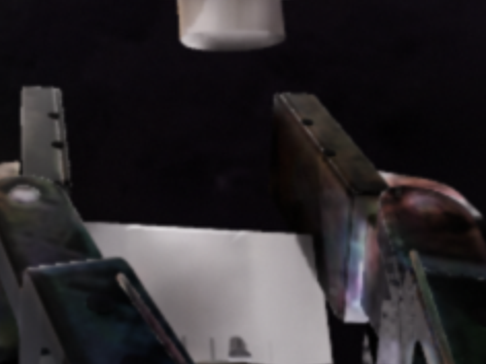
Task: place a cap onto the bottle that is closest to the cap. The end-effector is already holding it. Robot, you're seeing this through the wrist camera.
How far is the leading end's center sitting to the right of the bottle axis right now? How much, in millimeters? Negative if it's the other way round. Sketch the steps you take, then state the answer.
Leading end at (176, 229), bottle at (232, 41)
Gap along the axis ≈ 31.3 mm
Pushed straight on, it lands at (166, 51)
Its miss has a component of 66.1 px to the left
Scale that way ≈ 5.57 px/mm
Offset = 66.1 / 5.57 = 11.9 mm
Final answer: -11.9

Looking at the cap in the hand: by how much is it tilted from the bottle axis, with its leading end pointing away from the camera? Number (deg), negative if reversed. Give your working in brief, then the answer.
If it were straight, the cap would be seen about 90° from end-on
It's seen about 88° from end-on
Its back end leans 90 - 88 = 2° nearer to the camera, so its leading end points further from the camera
Final answer: 2

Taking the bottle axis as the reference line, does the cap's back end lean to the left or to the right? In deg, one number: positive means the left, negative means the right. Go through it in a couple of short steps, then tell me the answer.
Leading end at (176, 229)
10 mm back along its center line: (179, 292)
If it were straight, that would be at (180, 292)
The difference has a component of 0.9 px to the left
At about 5.99 px/mm, that's 0.9 / 5.99 = 0.2 mm
Its back end leans asin(0.2 / 10) = 1° that way, so its leading end points to the right
Final answer: 1

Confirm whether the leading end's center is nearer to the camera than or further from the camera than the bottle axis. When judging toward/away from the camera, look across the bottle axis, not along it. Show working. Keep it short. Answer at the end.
Leading end at (176, 229), bottle at (232, 41)
Gap along the axis ≈ 31.3 mm
Pushed straight on, it lands at (166, 51)
Its miss has a component of 8.8 px further from the camera
Scale that way ≈ 1.11 px/mm
Offset = 8.8 / 1.11 = 7.9 mm
Final answer: Further

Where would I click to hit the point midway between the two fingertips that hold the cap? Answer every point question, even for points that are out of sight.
(162, 135)

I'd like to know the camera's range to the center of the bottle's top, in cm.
15.7 cm
